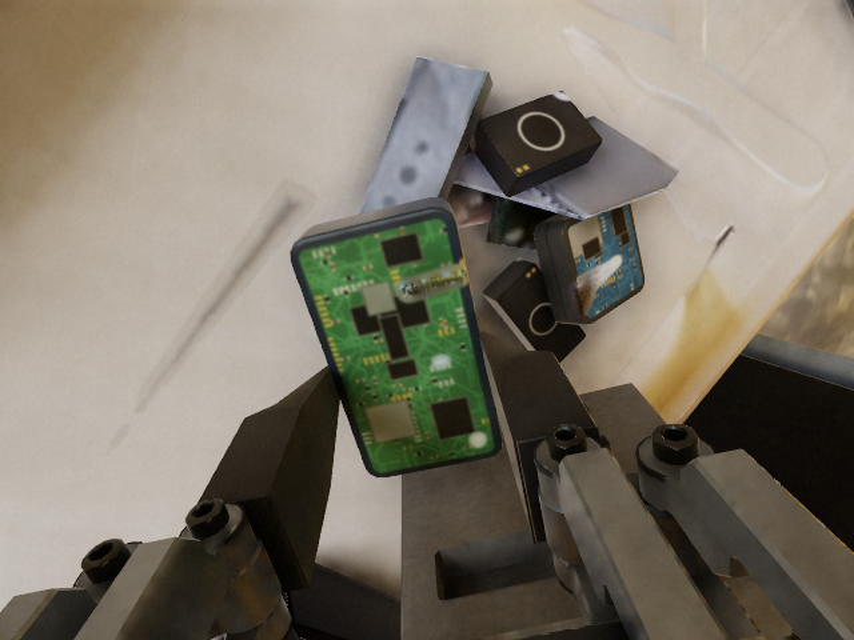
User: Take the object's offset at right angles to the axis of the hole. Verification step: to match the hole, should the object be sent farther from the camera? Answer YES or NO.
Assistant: NO
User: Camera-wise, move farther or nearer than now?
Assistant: Nearer
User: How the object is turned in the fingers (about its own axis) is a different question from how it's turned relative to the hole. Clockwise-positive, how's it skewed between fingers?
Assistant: +2°
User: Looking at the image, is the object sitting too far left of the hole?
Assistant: Yes
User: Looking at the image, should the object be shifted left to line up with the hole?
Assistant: No
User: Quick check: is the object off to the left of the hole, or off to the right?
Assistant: It's off to the left.
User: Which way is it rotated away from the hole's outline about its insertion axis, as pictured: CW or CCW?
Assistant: CW
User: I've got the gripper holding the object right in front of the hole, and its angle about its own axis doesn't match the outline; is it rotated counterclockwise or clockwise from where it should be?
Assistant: It's rotated 2° clockwise from where it should be.
